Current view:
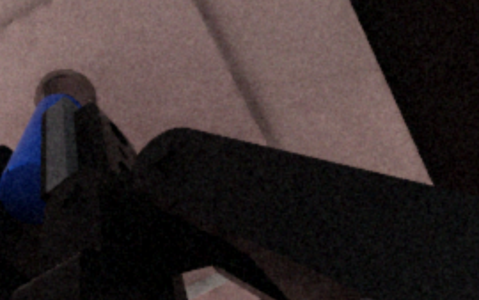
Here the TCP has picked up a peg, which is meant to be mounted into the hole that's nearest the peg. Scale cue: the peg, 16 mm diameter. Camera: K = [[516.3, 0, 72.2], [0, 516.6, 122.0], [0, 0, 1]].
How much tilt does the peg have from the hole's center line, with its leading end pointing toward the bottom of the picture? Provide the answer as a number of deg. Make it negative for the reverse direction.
-7

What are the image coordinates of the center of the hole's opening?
(65, 100)

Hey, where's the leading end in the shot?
(59, 117)

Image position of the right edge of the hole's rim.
(89, 100)

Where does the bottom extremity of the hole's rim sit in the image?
(65, 123)

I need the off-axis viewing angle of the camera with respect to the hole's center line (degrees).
12°

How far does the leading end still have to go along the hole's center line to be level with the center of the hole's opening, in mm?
Hard to tell from nearly end-on: roughly 15 to 34 mm. A look from the side would help.

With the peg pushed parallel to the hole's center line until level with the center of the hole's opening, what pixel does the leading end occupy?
(64, 100)
